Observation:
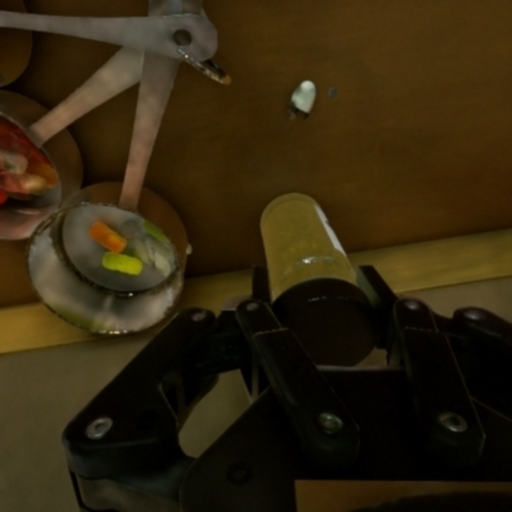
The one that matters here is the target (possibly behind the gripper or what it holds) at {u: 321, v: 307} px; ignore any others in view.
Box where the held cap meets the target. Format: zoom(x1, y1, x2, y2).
zoom(210, 230, 380, 400)
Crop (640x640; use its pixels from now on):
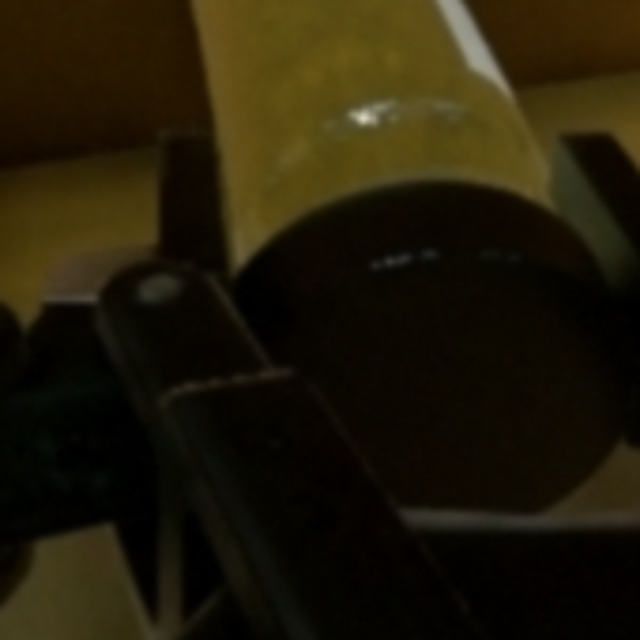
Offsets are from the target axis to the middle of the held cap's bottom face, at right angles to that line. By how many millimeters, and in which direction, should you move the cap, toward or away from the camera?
7 mm away from the camera
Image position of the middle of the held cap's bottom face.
(408, 335)
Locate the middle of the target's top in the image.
(418, 293)
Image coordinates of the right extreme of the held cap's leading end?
(604, 281)
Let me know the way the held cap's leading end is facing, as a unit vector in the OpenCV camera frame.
[-0.04, -0.55, 0.83]
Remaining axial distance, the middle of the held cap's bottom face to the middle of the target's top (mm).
13 mm
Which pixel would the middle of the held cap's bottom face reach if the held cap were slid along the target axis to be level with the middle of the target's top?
(383, 257)
